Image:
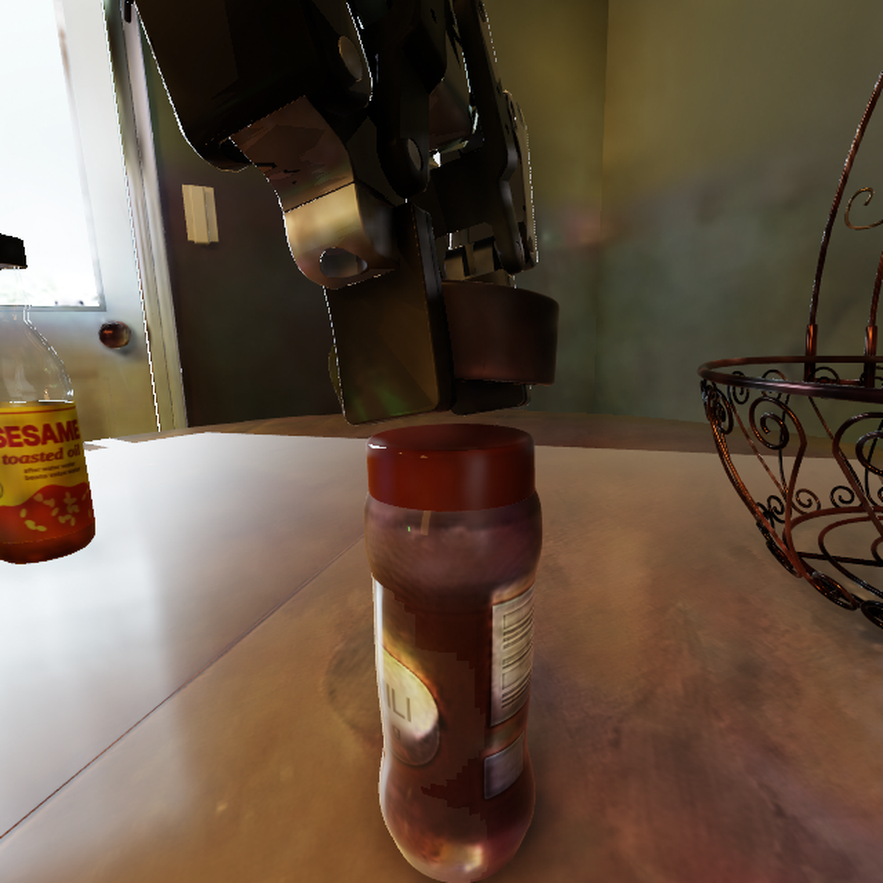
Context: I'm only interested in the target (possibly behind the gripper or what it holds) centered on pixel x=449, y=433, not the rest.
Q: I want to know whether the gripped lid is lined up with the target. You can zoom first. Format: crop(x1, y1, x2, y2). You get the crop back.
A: crop(350, 240, 650, 540)
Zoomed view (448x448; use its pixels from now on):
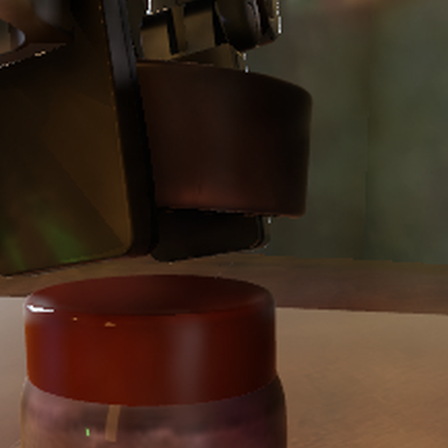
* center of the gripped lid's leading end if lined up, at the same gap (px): [146, 209]
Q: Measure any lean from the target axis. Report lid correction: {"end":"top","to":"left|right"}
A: {"end":"top","to":"left"}
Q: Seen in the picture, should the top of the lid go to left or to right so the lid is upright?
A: left
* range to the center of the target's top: 12.4 cm
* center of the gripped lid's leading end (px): [146, 209]
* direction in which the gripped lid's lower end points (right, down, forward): [-0.05, 0.99, 0.11]
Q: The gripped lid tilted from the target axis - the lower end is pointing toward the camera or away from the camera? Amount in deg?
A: toward, 5°
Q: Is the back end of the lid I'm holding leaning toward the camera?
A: No.
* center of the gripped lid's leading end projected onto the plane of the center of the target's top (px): [148, 289]
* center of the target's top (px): [148, 289]
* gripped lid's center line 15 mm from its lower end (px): [152, 115]
